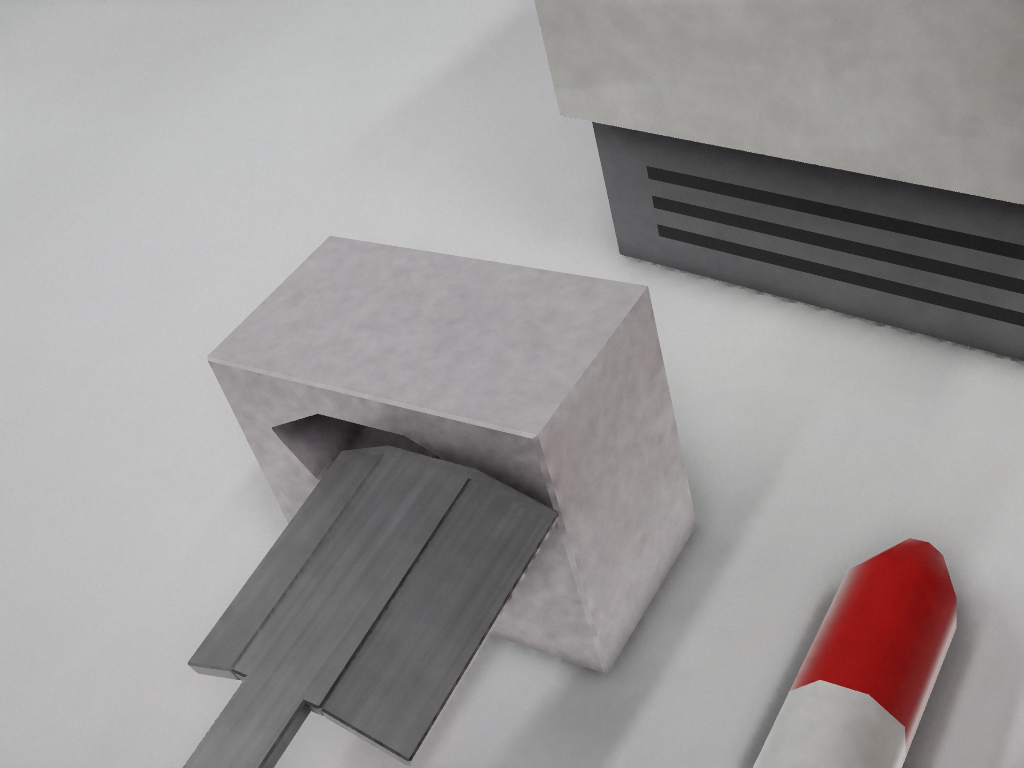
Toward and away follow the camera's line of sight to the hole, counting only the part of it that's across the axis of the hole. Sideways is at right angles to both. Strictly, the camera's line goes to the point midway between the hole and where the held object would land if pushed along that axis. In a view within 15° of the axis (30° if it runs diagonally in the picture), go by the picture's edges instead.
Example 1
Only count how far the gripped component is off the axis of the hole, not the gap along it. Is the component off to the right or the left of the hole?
It's off to the right.

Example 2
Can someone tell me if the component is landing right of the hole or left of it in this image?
It's landing right of it.

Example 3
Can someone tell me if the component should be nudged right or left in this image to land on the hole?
It should be nudged left.

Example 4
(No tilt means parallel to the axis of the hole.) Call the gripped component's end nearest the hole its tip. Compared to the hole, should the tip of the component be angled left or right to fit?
Right.

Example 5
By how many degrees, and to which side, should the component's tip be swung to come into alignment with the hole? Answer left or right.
4 degrees, right

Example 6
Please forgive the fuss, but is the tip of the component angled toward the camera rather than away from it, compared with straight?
Yes

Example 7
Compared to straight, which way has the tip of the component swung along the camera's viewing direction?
Toward the camera

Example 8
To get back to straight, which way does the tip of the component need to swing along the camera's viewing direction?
Away from the camera

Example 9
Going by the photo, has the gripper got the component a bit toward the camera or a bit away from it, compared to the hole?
A bit toward the camera, 10.2 mm.
